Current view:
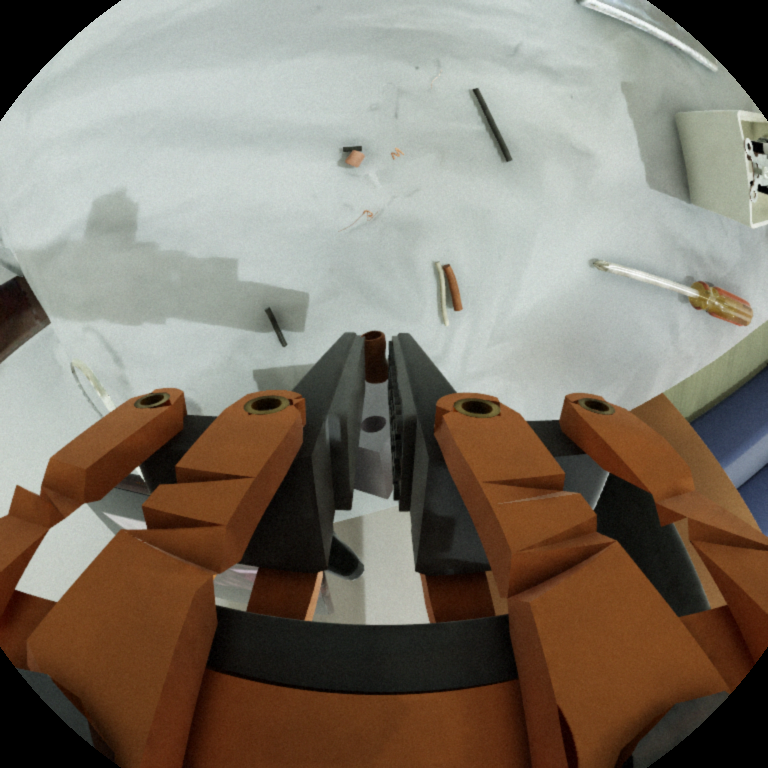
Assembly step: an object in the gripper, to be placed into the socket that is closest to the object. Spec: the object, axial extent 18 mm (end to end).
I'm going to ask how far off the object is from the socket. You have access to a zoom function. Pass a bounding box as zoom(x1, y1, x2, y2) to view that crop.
zoom(310, 300, 490, 480)
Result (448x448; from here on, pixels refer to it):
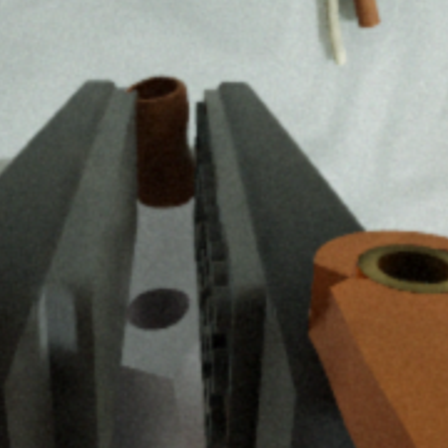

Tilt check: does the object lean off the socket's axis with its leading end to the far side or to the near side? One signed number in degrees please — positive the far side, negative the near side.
+1

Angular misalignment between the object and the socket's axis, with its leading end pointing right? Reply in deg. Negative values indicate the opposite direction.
-1

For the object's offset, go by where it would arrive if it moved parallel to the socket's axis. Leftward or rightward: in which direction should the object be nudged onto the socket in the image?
Leftward

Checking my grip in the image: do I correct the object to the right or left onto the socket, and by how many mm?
Left, 4 mm

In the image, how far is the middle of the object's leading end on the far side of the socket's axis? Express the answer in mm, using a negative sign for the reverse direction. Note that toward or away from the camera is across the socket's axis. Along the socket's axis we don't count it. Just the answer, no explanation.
-4

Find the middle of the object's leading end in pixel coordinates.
(169, 196)

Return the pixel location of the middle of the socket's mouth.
(158, 308)

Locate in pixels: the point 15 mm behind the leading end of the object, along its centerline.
(157, 104)

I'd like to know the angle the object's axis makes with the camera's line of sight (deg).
55 degrees

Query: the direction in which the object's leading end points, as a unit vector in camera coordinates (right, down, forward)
[0.09, 0.81, 0.58]

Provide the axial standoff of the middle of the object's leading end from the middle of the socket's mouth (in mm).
25 mm

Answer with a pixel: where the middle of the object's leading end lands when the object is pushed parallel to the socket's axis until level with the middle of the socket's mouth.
(187, 322)

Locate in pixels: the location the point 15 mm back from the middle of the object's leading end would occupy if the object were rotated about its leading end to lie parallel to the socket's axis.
(155, 104)
